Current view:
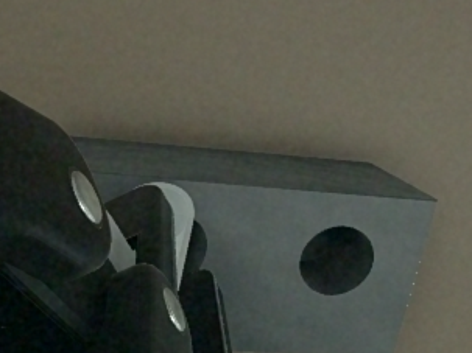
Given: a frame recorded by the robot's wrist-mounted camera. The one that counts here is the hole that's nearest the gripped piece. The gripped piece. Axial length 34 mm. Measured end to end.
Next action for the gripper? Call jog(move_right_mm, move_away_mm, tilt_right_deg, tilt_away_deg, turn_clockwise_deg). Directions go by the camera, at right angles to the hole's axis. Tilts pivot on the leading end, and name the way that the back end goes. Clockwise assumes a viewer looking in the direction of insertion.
jog(0.3, 10.4, 15, -6, 0)
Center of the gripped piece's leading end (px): (158, 213)
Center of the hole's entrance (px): (169, 249)
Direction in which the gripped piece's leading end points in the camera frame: [0.16, -0.48, 0.86]
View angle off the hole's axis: 24°
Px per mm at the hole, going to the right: 4.3
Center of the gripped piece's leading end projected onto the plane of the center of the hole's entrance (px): (157, 208)
